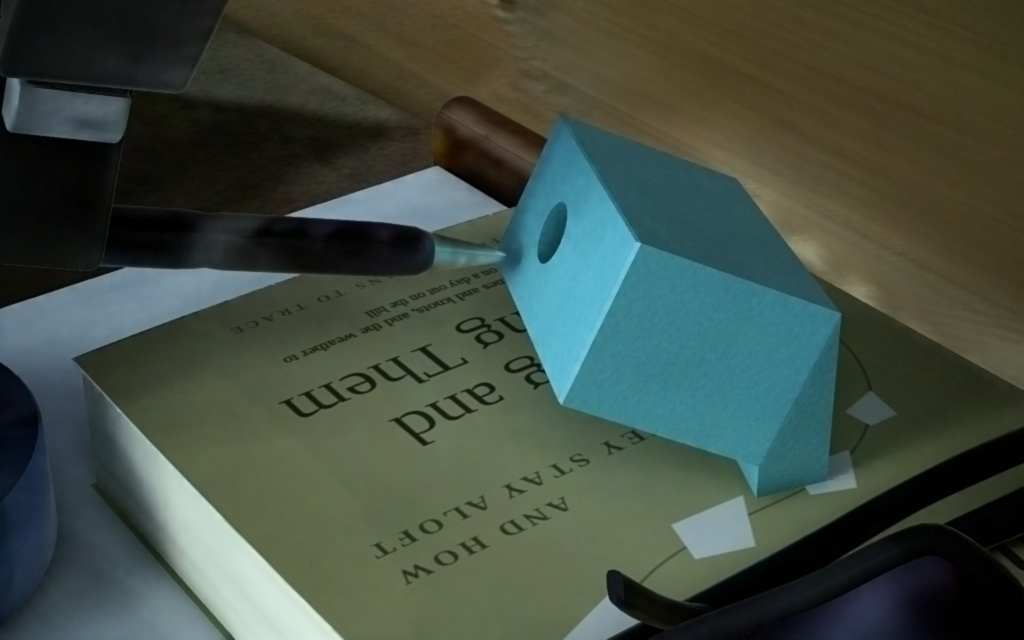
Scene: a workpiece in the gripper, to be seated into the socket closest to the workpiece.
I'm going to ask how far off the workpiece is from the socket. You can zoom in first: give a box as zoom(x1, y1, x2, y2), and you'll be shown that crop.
zoom(350, 130, 660, 440)
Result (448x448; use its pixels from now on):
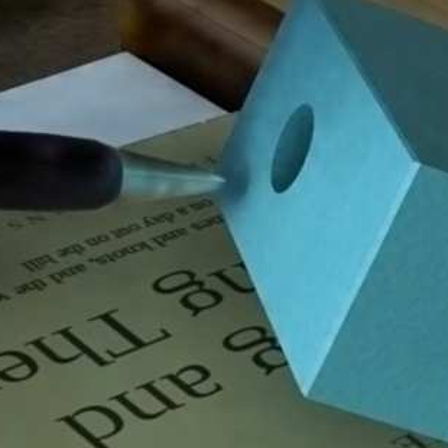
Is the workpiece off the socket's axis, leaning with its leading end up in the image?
yes
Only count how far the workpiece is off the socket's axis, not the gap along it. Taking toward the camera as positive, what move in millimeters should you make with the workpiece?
10 mm
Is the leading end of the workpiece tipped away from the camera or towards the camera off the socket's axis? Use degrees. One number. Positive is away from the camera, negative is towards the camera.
3
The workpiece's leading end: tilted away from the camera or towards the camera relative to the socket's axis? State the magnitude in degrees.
3° away
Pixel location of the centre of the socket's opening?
(292, 148)
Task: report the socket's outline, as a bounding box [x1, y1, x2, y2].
[270, 103, 314, 193]
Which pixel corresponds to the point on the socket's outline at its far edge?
(277, 143)
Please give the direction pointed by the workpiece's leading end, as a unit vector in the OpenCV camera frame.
[0.93, 0.04, 0.35]
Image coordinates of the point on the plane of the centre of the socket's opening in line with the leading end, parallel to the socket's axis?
(248, 189)
